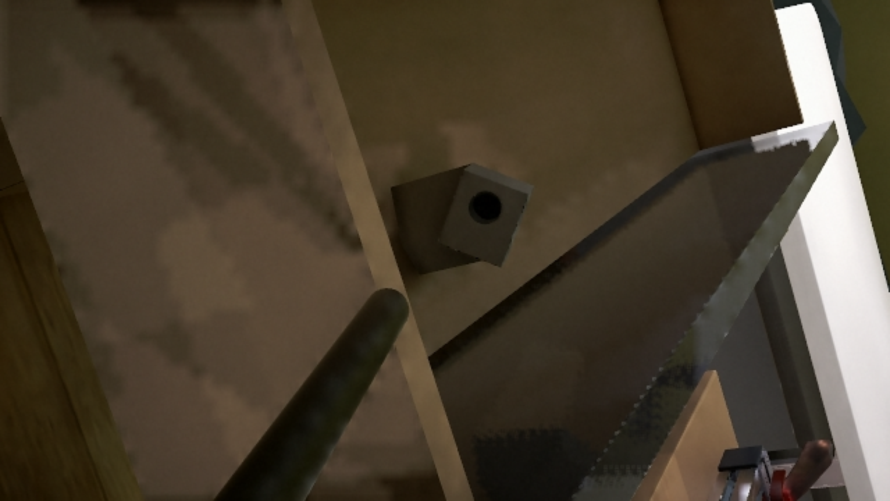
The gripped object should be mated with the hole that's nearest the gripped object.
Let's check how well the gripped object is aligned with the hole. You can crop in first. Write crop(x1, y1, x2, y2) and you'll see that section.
crop(320, 120, 590, 390)
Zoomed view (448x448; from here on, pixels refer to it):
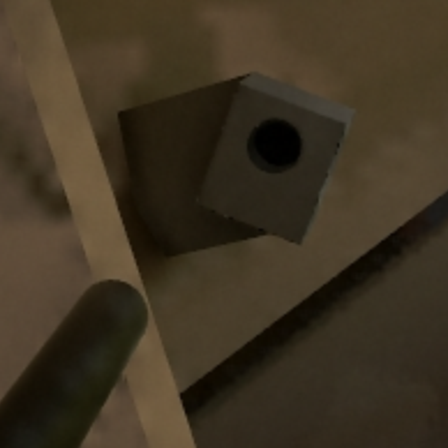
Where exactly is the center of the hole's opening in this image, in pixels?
(274, 146)
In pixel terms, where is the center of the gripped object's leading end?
(112, 315)
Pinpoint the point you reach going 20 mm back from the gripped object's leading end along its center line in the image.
(82, 359)
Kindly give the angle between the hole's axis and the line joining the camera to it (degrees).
11
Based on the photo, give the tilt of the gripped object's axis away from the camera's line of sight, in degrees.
19
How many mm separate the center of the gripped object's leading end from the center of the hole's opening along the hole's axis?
Can't tell exactly from nearly end-on: roughly 158 to 197 mm. A side view would settle it.
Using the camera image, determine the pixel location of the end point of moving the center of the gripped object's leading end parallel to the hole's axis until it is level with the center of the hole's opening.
(281, 135)
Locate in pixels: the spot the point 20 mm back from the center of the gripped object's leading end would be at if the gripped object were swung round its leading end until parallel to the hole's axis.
(74, 356)
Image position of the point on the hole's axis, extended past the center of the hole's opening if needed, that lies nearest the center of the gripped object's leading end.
(100, 333)
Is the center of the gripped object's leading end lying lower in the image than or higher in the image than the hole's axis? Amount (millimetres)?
3 mm higher
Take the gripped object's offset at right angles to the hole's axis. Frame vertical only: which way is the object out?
Toward the top
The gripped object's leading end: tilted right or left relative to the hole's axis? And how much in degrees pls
3 deg left
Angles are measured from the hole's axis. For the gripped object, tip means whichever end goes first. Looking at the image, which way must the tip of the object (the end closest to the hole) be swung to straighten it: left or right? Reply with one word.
right
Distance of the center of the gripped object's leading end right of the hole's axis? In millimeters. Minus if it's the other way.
2
